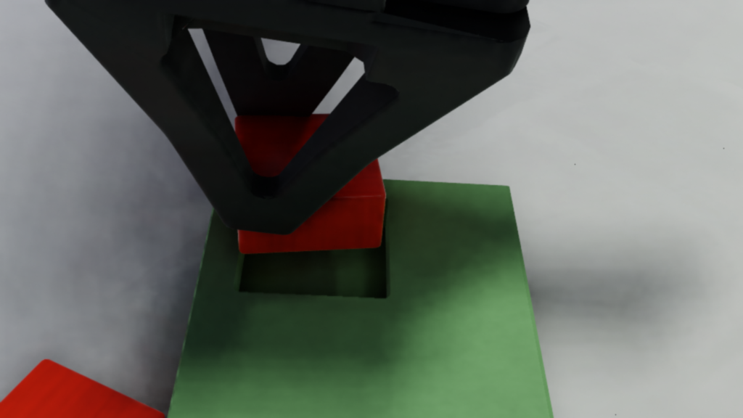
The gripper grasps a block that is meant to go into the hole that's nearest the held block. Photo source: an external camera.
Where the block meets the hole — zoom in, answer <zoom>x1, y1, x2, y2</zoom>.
<zoom>180, 30, 510, 360</zoom>
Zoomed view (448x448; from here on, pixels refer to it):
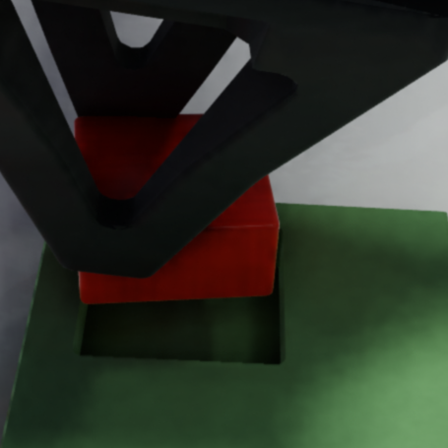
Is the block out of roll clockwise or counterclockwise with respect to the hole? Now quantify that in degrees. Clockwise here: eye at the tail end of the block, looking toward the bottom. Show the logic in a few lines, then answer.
Across its bottom, its midline runs from (78, 242) to (261, 235)
Matched to the hole, that would run from (79, 234) to (262, 242)
So it's rolled about 8° counterclockwise
Answer: Counterclockwise, 8°
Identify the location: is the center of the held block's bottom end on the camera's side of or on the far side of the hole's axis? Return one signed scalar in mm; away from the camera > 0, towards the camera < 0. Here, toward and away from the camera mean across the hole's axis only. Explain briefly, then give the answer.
Bottom at (170, 238), hole at (184, 286)
Gap along the axis ≈ 4.1 mm
Pushed straight in, it lands at (170, 256)
Its miss has a component of 29.7 px away from the camera
Scale that way ≈ 3.93 px/mm
Offset = 29.7 / 3.93 = 7.6 mm
Answer: 7.6
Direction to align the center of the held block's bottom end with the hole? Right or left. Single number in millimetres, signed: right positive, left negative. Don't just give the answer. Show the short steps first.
Bottom at (170, 238), hole at (184, 286)
Gap along the axis ≈ 4.1 mm
Pushed straight in, it lands at (170, 256)
Its miss has a component of 14.4 px left
Scale that way ≈ 5.8 px/mm
Offset = 14.4 / 5.8 = 2.5 mm
Answer: 2.5
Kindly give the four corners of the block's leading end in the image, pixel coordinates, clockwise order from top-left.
(77, 184), (249, 179), (274, 297), (80, 306)
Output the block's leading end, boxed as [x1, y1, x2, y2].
[77, 179, 274, 306]
